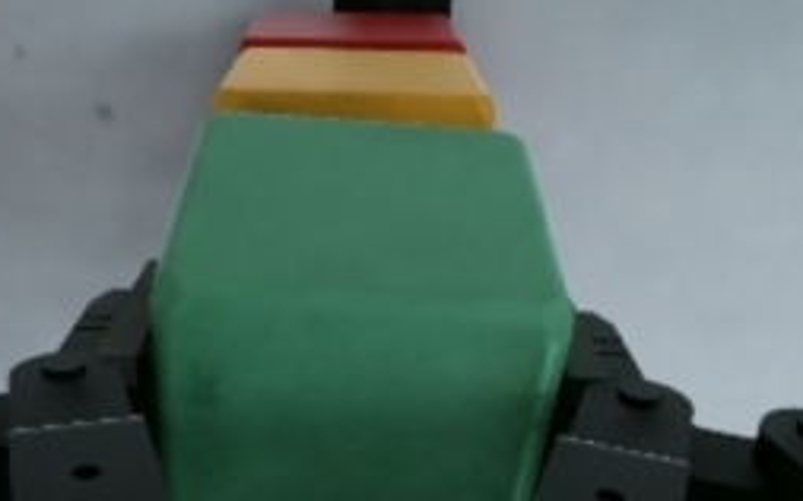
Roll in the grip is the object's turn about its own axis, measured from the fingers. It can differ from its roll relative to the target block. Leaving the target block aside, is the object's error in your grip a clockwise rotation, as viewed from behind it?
Yes
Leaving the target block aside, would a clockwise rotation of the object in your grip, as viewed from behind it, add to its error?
Yes
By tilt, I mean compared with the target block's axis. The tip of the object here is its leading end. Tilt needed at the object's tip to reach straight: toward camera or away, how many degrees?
Away, 11.9°
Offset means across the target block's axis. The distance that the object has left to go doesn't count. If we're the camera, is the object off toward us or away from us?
toward us
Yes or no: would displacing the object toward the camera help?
No
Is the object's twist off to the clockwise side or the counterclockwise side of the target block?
clockwise
